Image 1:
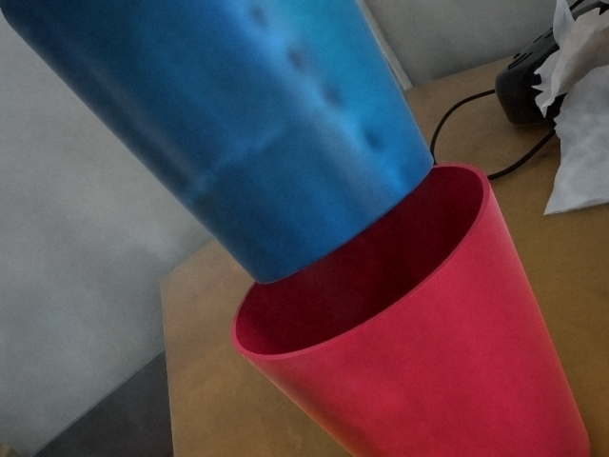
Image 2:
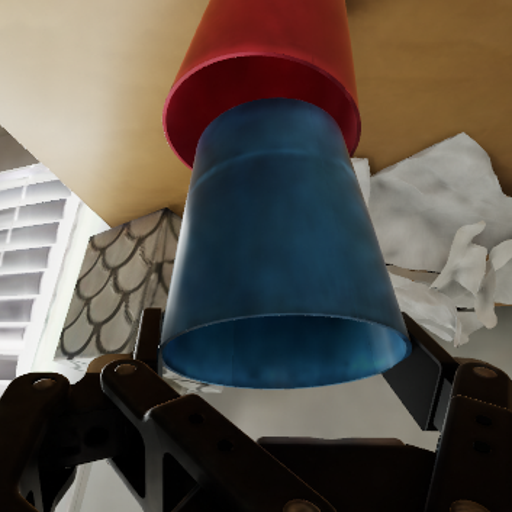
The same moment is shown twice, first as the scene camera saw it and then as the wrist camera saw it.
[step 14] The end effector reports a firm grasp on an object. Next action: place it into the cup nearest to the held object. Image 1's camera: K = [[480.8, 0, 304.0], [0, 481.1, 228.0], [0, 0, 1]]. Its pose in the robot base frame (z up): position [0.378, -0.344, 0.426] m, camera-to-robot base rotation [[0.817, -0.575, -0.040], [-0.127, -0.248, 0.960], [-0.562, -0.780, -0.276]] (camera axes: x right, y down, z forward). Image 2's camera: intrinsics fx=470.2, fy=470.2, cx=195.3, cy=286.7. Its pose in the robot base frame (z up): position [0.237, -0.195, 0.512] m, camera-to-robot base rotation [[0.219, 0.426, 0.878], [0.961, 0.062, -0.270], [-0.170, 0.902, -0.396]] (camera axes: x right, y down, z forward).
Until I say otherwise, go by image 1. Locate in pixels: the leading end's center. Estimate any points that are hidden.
(342, 220)

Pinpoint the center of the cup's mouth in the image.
(348, 249)

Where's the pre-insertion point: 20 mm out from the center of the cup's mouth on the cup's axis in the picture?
(306, 188)

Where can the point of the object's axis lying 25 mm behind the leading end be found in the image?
(288, 143)

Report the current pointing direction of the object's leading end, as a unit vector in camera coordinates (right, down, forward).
[0.58, 0.81, 0.13]

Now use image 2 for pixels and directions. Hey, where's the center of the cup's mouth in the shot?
(258, 136)

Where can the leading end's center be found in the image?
(268, 154)

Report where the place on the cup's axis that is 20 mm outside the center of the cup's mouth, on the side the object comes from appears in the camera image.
(251, 177)

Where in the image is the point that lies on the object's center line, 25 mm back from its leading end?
(271, 206)

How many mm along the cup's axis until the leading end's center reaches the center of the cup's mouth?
6 mm

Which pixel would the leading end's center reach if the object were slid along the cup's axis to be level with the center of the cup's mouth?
(269, 141)

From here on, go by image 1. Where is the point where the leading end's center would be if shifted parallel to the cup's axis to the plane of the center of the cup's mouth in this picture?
(355, 237)

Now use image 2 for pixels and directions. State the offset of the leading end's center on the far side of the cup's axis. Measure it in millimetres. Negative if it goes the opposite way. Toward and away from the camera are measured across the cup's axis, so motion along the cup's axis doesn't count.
2

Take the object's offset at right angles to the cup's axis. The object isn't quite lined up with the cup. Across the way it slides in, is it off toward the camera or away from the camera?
away

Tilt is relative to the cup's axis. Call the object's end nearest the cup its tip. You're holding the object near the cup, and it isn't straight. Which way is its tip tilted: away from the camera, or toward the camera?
away

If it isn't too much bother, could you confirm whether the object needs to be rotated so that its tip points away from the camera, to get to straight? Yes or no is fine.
No
